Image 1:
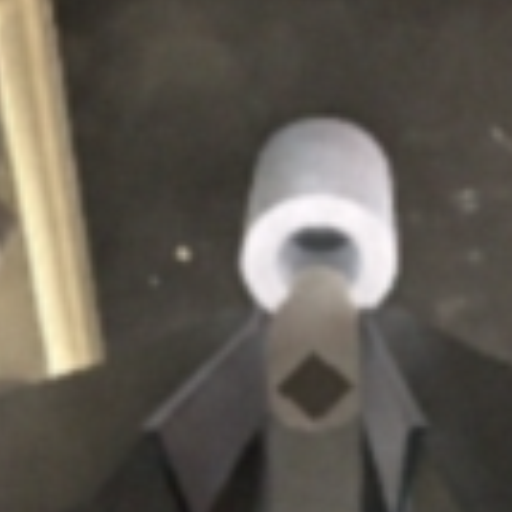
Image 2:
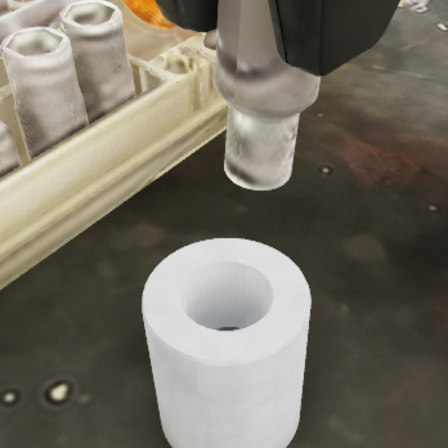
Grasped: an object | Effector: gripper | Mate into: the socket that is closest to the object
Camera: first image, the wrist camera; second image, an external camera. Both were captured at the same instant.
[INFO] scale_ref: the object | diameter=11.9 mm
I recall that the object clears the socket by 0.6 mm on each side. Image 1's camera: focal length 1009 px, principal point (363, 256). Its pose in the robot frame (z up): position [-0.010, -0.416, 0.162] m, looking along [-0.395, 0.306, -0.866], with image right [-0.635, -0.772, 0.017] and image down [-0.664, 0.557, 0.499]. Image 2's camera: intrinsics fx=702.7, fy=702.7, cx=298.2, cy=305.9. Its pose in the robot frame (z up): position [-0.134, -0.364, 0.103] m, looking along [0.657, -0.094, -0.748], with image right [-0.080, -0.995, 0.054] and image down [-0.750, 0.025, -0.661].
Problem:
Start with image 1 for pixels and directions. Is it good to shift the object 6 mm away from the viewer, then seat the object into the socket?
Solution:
No. Tilt the object's rear end 7° away from the viewer, pivoting on its leading end. Then make that move, and push it straight in.
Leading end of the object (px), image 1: (319, 293)
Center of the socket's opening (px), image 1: (318, 263)
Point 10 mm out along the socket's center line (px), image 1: (317, 298)
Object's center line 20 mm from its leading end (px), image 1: (316, 365)
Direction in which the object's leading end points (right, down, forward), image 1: [-0.02, -0.39, 0.92]
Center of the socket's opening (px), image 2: (227, 294)
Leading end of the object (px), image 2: (257, 172)
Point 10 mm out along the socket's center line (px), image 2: (225, 243)
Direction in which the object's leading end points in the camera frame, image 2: [-0.13, 0.73, 0.67]
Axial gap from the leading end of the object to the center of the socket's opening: 18 mm
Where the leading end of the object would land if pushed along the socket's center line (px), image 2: (256, 272)
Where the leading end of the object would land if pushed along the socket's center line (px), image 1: (321, 229)

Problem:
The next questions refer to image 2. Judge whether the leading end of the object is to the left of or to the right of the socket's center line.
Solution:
Right

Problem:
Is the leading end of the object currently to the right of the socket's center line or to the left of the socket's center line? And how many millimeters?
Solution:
Right, 4 mm
